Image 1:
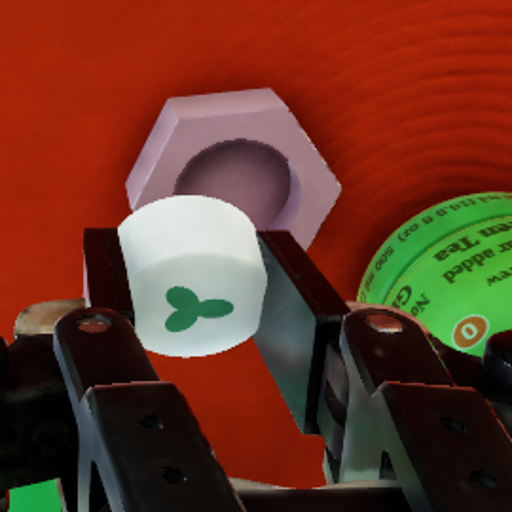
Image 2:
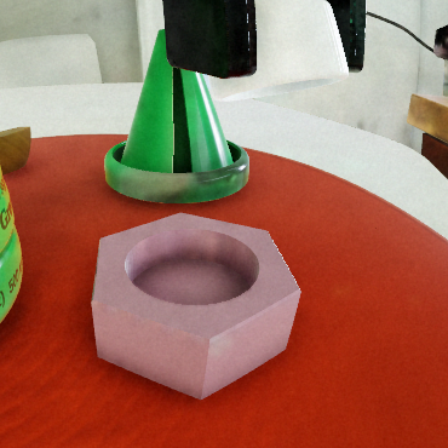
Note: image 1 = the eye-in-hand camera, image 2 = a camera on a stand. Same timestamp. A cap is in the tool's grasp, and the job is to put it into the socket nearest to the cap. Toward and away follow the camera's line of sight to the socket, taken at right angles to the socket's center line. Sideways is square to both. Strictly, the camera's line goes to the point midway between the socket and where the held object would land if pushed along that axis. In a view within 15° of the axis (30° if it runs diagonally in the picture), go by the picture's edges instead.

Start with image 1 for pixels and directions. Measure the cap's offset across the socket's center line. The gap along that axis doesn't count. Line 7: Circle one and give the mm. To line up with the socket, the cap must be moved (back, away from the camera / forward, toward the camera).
Back, away from the camera, 12.6 mm
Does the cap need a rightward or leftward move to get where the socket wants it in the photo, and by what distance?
Rightward, 15.5 mm
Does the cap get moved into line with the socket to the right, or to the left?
right
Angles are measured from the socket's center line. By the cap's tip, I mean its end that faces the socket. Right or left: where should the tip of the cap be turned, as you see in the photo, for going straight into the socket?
left
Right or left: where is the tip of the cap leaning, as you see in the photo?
right
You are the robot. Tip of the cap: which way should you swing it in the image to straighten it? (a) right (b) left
b
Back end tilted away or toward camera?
away
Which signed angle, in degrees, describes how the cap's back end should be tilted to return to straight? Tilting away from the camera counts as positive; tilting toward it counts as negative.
-18°
